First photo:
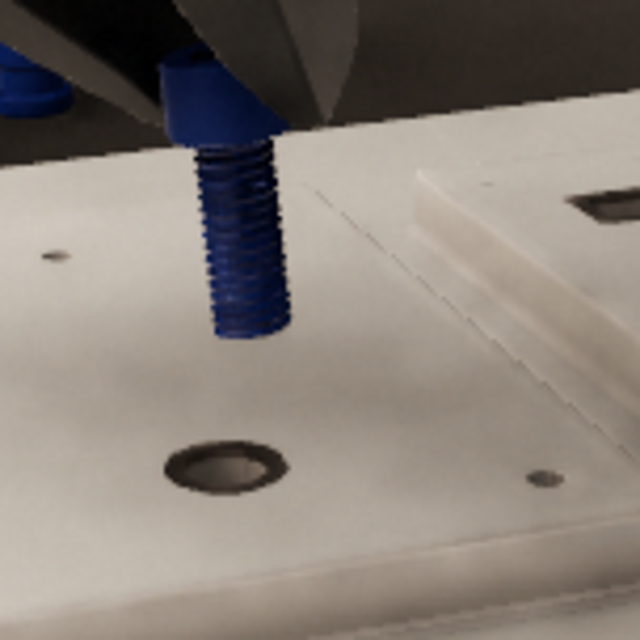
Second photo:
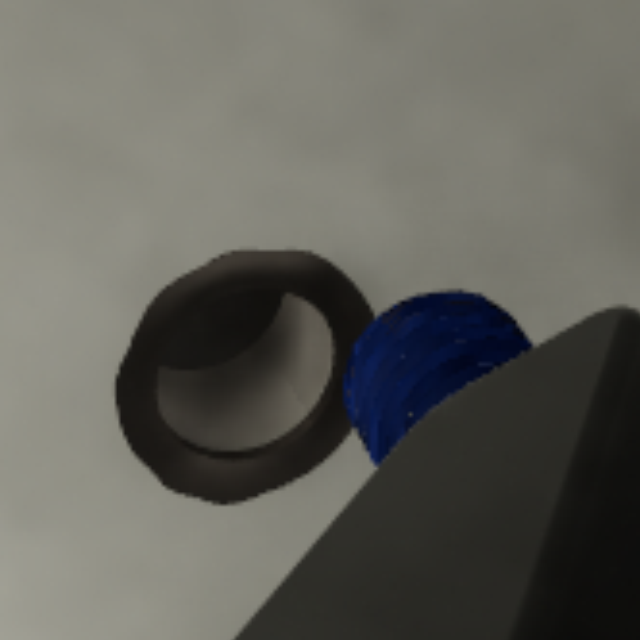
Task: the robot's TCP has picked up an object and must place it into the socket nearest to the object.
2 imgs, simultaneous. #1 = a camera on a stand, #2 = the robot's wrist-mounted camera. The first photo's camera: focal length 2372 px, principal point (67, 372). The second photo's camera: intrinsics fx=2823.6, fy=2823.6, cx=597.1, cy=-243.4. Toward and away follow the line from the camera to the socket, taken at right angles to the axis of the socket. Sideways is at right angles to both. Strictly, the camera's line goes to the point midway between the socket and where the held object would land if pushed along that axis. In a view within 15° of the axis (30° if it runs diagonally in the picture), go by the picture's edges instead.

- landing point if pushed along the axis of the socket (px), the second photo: (351, 253)
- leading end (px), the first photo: (252, 326)
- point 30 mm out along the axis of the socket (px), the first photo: (218, 182)
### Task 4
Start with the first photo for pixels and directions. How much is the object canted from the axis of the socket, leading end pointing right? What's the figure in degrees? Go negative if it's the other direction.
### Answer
5
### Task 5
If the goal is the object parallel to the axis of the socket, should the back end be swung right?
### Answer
yes
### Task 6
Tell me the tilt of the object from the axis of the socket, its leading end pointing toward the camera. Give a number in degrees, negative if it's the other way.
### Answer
3
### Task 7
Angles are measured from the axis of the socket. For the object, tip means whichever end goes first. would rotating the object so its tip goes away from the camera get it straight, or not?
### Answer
yes
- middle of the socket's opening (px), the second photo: (248, 375)
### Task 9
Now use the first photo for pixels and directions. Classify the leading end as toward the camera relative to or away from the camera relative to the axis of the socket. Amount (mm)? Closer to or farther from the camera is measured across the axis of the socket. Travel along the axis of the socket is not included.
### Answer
away, 6.8 mm
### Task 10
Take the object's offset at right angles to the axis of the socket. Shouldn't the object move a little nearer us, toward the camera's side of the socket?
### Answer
Yes
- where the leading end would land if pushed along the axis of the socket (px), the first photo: (255, 438)
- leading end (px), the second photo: (435, 373)
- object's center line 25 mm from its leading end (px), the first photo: (226, 85)
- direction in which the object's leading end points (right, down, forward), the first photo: [0.13, 0.94, 0.32]
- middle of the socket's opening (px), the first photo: (225, 466)
